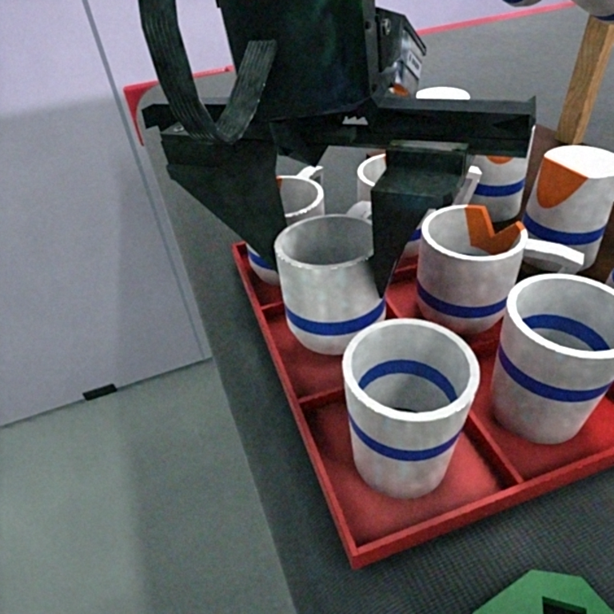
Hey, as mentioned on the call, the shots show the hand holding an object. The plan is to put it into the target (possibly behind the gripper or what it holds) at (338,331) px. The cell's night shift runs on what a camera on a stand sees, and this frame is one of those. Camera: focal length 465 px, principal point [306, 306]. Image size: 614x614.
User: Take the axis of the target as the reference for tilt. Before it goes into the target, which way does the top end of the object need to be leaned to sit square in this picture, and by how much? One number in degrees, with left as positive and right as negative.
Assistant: -2.1°

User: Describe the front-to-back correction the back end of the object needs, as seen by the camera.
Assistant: Leaning toward the camera

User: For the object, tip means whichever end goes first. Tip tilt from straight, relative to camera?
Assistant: 4.7° toward the camera.

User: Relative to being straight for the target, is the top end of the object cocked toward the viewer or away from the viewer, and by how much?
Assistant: Away from the viewer, 4.7°
